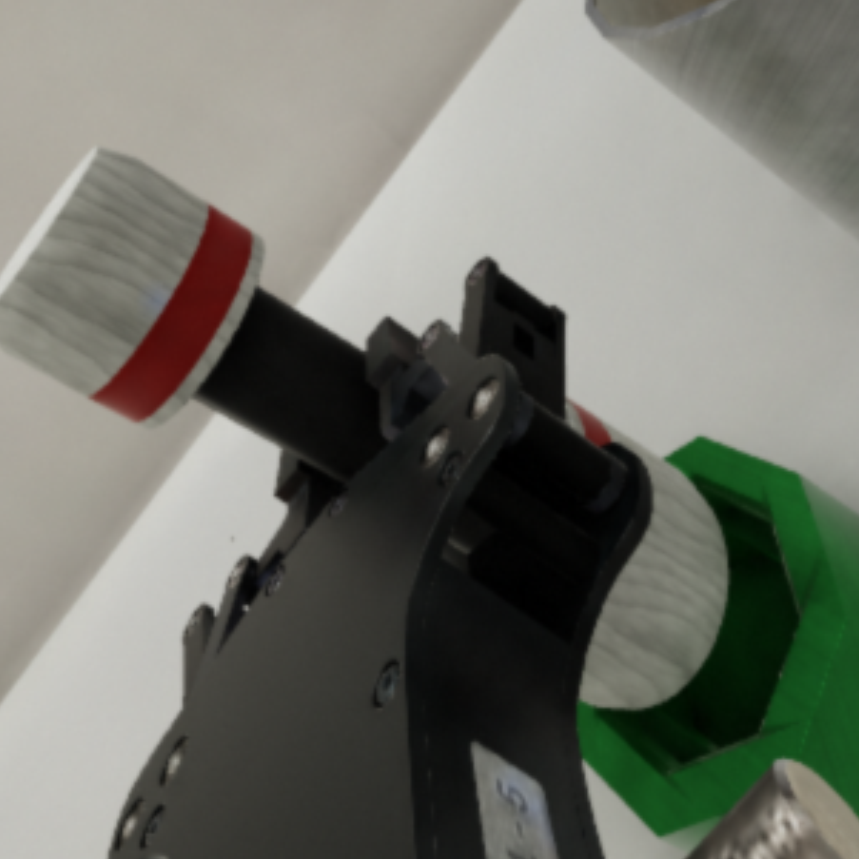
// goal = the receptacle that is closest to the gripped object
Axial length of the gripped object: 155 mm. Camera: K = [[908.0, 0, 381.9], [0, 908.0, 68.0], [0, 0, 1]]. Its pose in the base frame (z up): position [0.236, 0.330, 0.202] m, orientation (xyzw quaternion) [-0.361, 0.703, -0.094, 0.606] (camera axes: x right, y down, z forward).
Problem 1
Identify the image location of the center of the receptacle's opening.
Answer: (680, 610)
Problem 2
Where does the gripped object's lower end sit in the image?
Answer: (640, 585)
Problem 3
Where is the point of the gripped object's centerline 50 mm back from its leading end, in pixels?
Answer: (474, 487)
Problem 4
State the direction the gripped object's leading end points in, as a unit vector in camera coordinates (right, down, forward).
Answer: [0.78, 0.57, 0.27]
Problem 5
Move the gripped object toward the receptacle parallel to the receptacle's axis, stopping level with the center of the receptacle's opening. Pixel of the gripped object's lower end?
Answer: (670, 602)
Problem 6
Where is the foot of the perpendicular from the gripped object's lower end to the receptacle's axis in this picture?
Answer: (650, 592)
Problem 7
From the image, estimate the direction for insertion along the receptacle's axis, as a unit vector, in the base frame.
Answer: [0.00, 0.00, -1.00]
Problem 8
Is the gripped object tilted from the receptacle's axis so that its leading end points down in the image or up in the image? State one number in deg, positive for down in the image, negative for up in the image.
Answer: 0
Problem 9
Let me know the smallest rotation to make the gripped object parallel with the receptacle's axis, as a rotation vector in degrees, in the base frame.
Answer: [0, 1, 0]
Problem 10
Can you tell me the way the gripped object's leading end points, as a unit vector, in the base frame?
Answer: [0.02, 0.01, -1.00]
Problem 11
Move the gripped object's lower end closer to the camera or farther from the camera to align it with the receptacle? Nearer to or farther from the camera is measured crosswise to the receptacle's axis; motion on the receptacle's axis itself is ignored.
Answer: closer
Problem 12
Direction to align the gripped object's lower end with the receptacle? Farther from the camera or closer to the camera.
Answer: closer
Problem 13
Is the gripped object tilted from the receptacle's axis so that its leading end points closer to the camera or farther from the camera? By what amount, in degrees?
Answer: farther, 1°
